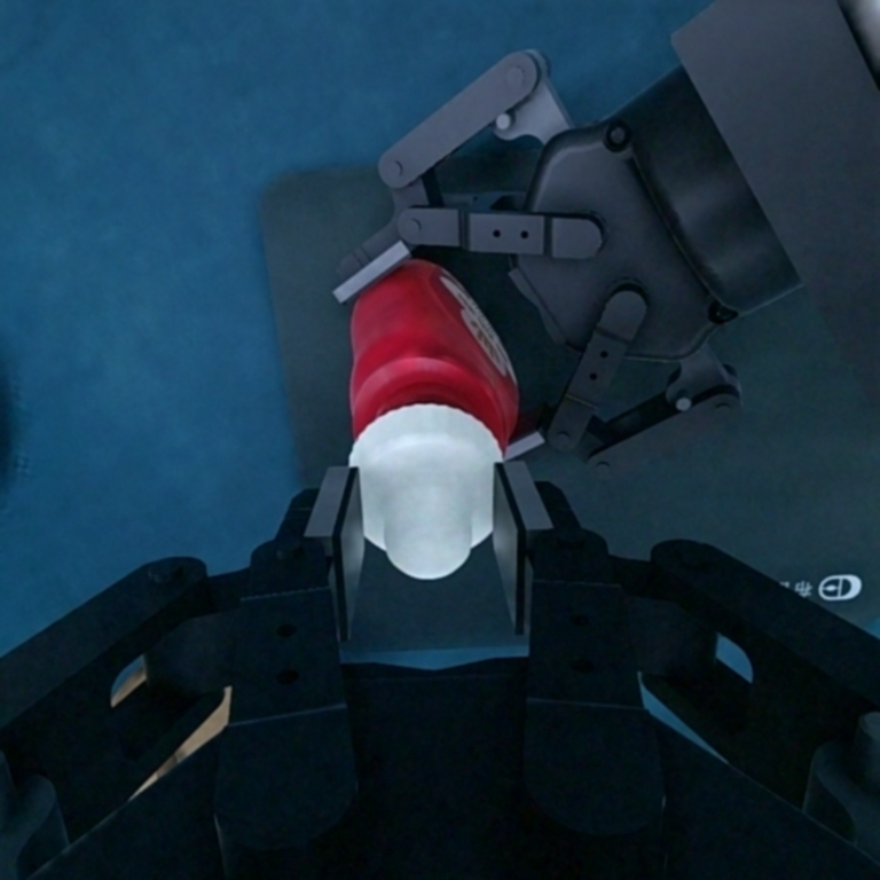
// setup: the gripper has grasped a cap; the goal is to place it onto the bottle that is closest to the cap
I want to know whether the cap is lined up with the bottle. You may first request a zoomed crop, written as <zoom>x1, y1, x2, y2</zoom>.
<zoom>310, 320, 600, 610</zoom>
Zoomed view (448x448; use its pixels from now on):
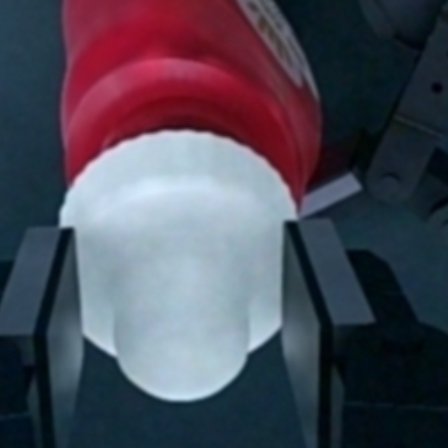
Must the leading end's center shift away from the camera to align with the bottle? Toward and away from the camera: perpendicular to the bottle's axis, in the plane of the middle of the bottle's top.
no
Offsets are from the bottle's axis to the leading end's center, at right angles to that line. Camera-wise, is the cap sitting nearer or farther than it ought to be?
farther
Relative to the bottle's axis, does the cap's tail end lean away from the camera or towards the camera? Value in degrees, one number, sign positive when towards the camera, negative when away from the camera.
-14
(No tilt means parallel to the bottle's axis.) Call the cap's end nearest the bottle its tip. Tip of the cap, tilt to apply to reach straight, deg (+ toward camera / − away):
-14°
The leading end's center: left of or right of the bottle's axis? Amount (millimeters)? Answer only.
1 mm right
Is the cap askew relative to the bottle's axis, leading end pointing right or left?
left
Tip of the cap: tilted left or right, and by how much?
Left by 5°
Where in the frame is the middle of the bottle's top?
(177, 199)
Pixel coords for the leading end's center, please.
(179, 231)
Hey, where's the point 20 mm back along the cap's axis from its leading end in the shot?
(181, 311)
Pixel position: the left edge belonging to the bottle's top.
(89, 187)
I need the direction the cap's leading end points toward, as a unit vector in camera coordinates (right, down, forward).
[-0.03, -0.55, 0.83]
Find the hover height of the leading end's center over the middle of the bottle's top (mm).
8
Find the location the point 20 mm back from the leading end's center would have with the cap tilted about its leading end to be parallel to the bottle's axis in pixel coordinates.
(172, 282)
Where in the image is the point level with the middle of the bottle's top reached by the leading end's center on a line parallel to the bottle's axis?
(181, 213)
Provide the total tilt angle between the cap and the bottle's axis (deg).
14
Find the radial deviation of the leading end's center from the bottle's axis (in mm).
3
